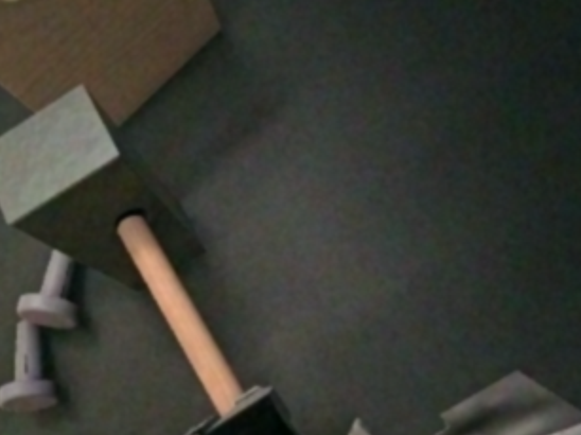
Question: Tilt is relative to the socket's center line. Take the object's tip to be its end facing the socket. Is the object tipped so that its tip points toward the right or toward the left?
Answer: Its tip points toward the left.
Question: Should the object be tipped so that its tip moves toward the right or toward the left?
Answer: Its tip should move toward the right.
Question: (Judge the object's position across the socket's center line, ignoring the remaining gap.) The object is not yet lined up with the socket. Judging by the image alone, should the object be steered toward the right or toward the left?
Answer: Toward the right
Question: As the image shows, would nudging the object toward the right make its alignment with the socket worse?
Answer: No
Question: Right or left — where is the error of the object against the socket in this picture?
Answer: Left
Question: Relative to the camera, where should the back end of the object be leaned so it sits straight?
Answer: Toward the camera
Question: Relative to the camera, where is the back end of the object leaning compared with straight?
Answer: Away from the camera
